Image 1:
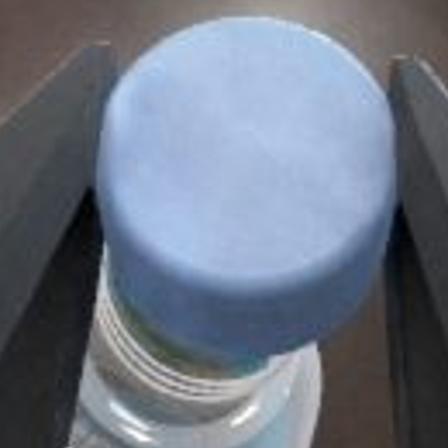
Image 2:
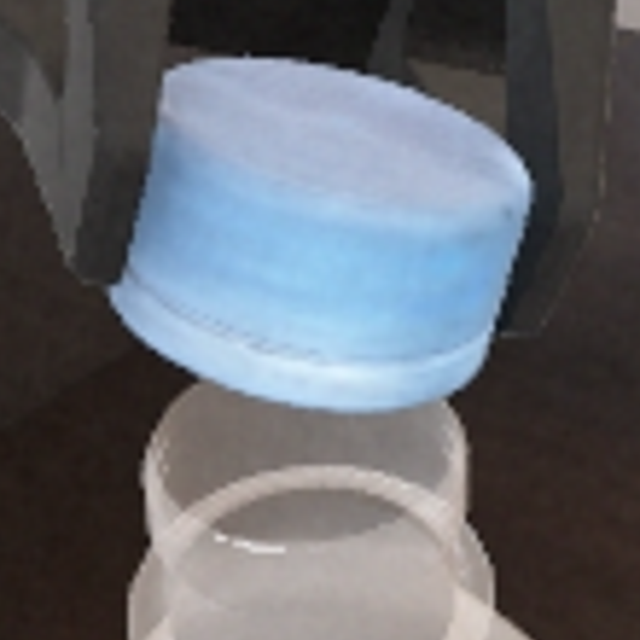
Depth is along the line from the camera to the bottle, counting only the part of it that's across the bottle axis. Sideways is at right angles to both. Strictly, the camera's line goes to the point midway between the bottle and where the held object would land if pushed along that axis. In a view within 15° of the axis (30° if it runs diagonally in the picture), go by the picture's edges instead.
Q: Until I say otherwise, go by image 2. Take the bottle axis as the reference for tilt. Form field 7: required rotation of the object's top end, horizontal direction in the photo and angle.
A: Left, 15°
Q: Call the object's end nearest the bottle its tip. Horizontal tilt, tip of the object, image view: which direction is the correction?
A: Right
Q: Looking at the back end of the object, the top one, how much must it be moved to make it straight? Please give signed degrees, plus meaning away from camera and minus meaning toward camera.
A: -5°
